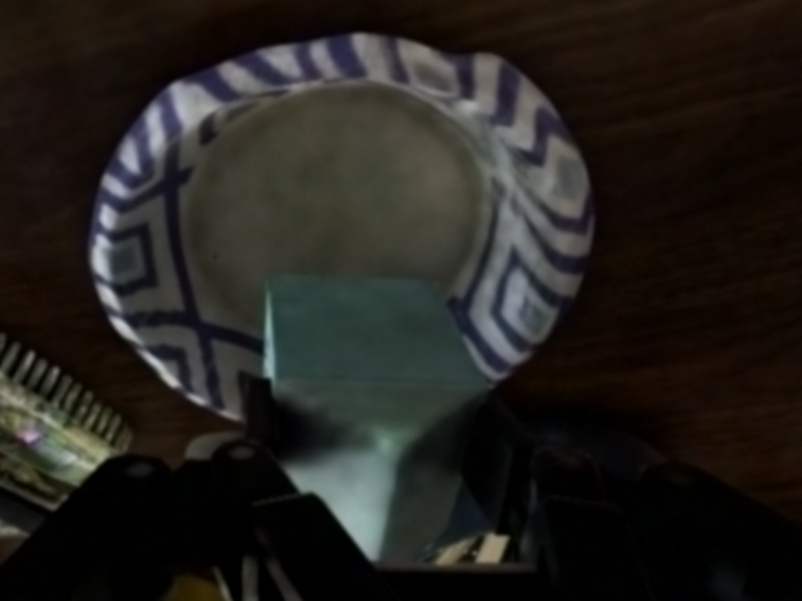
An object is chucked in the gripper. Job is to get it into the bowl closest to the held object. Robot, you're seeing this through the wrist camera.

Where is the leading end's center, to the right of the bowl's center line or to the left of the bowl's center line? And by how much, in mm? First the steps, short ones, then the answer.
Leading end at (342, 345), bowl at (333, 288)
Gap along the axis ≈ 6.1 mm
Pushed straight in, it lands at (342, 333)
Its miss has a component of 7.9 px to the right
Scale that way ≈ 3.15 px/mm
Offset = 7.9 / 3.15 = 2.5 mm
Answer: Right, 2.5 mm
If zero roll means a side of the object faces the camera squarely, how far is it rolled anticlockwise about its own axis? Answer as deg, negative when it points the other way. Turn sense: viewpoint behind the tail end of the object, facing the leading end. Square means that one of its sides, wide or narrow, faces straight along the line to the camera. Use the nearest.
-15
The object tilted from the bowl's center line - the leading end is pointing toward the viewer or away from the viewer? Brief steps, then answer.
Leading end at (342, 345)
50 mm back along its center line: (364, 453)
If it were straight, that would be at (345, 472)
The difference has a component of 16.8 px toward the viewer
At about 2.3 px/mm, that's 16.8 / 2.3 = 7.3 mm
Its tail end leans asin(7.3 / 50) = 8° that way, so its leading end points away from the viewer
Answer: Away
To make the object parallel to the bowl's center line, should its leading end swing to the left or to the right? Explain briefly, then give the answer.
Leading end at (342, 345)
50 mm back along its center line: (364, 453)
If it were straight, that would be at (345, 472)
The difference has a component of 19.3 px to the right
At about 3.83 px/mm, that's 19.3 / 3.83 = 5.0 mm
Its tail end leans asin(5.0 / 50) = 6° that way, so its leading end points to the left
Answer: Right
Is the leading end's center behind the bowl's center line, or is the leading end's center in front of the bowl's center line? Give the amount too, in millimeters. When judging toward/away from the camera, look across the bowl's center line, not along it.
Behind, 18.4 mm
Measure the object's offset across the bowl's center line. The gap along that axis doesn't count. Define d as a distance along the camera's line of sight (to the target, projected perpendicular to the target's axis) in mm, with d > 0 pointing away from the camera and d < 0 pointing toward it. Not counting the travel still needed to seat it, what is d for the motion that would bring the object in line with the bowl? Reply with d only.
-18.4
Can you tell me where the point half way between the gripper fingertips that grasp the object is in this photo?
(362, 411)
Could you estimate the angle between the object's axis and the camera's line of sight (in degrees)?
35°
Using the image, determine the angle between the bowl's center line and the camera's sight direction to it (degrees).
38°
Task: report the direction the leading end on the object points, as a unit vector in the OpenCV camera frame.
[-0.04, -0.59, 0.80]
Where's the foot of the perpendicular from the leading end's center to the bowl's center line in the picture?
(333, 301)
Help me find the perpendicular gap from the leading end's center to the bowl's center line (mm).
18.6 mm
